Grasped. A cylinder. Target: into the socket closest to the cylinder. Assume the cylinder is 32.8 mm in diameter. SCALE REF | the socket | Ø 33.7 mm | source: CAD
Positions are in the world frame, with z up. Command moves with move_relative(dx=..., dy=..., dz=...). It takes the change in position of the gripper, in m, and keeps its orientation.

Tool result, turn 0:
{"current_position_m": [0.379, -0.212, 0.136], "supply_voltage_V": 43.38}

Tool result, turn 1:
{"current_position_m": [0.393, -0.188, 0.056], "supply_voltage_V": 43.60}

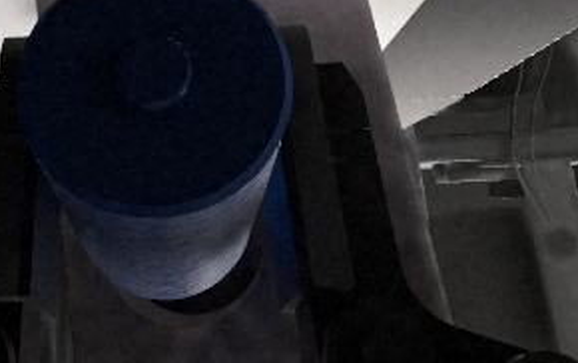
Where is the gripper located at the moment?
[0.393, -0.188, 0.056]
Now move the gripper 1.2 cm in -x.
move_relative(dx=-0.012, dy=0.000, dz=0.000)
